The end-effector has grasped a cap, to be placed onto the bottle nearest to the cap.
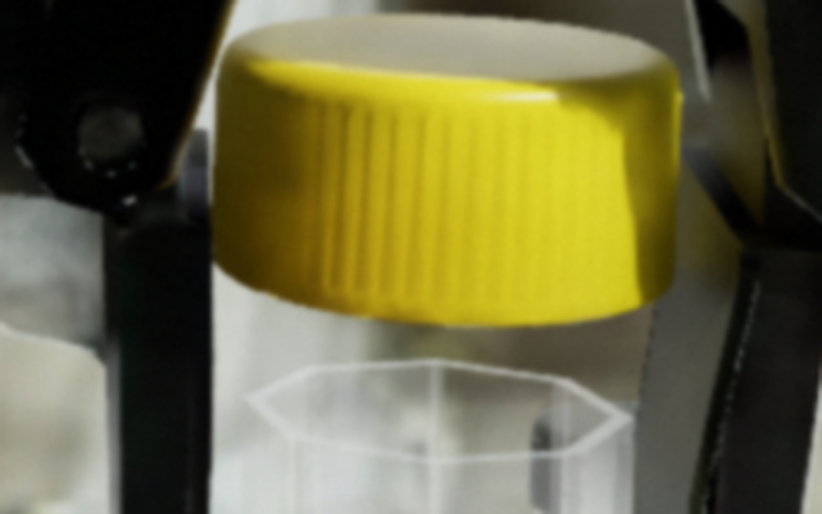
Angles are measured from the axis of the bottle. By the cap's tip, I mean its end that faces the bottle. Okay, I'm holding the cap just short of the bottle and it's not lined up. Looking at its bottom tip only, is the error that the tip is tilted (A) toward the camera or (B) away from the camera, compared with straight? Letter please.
B
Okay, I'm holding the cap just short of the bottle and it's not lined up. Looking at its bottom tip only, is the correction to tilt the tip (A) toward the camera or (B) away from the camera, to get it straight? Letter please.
A
